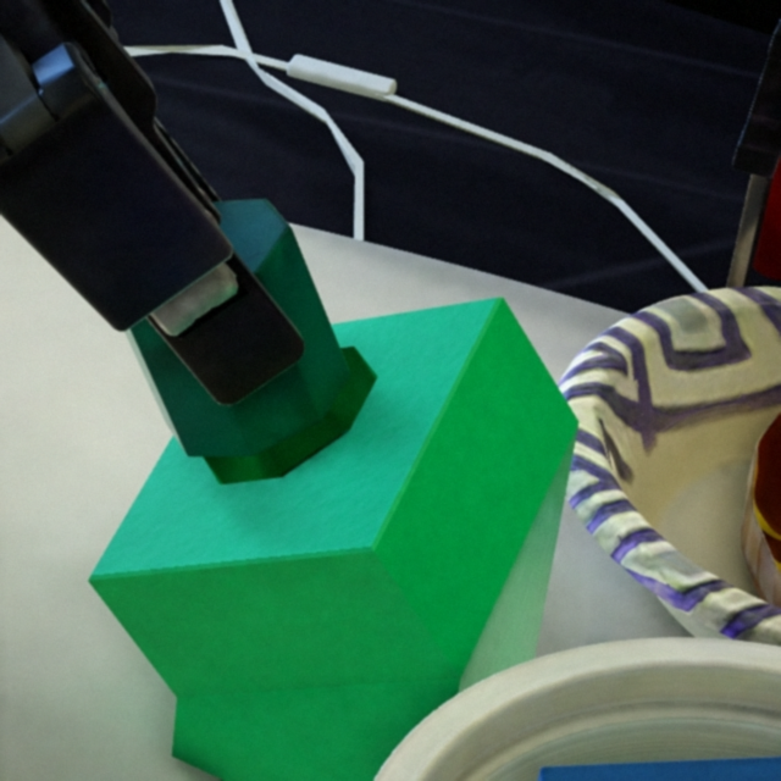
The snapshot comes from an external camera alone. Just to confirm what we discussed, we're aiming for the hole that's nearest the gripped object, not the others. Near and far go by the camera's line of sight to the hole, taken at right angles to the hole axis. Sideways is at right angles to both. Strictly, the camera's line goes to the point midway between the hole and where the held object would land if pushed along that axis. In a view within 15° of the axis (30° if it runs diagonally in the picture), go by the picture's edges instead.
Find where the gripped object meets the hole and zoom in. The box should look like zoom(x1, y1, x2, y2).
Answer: zoom(110, 220, 520, 630)
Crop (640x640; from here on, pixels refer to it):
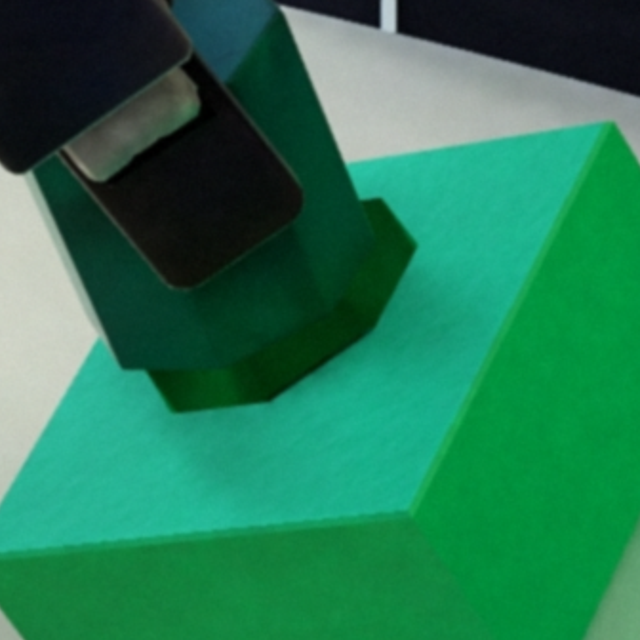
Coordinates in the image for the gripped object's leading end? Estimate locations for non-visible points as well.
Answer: (232, 282)
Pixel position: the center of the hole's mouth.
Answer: (277, 304)
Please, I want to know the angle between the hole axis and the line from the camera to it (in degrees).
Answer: 60°
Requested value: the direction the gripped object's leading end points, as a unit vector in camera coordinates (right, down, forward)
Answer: [0.31, 0.79, 0.52]
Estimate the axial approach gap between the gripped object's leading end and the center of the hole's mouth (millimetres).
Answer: 6.1 mm
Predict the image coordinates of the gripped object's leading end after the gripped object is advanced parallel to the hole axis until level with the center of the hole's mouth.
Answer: (254, 314)
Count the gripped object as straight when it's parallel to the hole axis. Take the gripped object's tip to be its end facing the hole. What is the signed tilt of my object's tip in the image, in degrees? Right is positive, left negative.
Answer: -10°
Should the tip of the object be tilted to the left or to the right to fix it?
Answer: The tip should be tilted to the right.
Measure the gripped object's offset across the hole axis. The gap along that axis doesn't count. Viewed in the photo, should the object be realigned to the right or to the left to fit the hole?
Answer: Right
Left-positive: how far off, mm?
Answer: 3.5 mm
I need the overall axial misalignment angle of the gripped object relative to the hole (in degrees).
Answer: 10°
